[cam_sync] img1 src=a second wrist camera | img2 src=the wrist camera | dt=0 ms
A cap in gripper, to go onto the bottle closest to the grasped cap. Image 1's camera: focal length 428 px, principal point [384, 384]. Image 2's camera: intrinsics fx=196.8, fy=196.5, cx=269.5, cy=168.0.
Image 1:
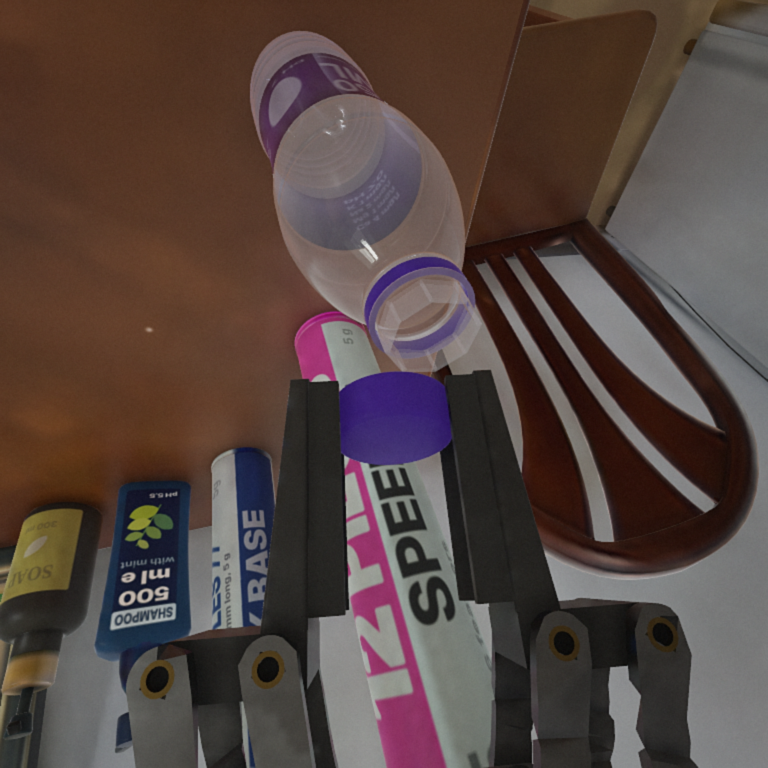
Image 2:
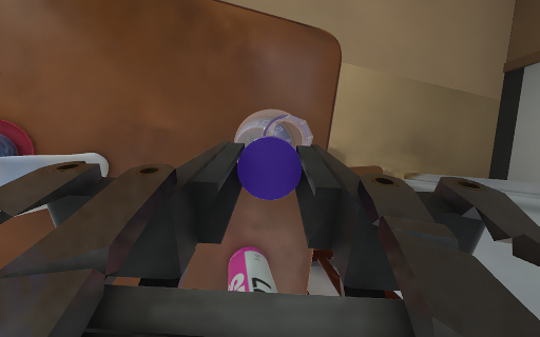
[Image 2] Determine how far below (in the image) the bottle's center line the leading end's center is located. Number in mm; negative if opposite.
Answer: 15.8
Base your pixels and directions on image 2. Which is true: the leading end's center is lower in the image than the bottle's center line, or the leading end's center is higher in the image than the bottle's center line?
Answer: lower
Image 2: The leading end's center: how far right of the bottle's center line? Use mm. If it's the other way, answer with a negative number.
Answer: -14.1
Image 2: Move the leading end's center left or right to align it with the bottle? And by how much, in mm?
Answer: right, 14.1 mm
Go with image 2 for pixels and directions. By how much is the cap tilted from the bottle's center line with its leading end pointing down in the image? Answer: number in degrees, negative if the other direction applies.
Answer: -8
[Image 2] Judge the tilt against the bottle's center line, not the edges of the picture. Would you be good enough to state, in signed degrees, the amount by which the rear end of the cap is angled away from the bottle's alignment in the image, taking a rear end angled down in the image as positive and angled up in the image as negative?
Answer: +8°
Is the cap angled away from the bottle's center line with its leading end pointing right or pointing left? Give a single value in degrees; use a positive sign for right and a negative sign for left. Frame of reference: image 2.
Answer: 12
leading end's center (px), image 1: [391, 404]
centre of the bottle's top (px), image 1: [434, 338]
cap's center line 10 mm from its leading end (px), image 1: [394, 436]
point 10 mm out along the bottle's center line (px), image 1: [447, 363]
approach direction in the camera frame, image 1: [-0.27, -0.72, 0.64]
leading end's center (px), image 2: [269, 165]
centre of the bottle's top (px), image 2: [291, 138]
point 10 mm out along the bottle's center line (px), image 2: [296, 136]
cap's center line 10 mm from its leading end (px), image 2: [269, 169]
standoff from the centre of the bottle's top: 6.3 mm
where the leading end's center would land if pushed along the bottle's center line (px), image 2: [267, 165]
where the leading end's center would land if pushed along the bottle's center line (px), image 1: [385, 388]
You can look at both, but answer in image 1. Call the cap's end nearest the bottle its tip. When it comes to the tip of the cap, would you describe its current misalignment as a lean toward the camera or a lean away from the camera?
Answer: Toward
